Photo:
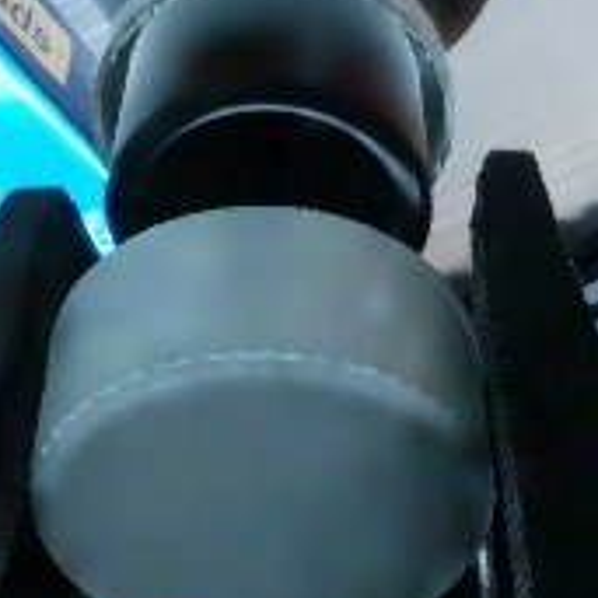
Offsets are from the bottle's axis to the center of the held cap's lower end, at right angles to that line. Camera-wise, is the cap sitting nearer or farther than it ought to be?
farther
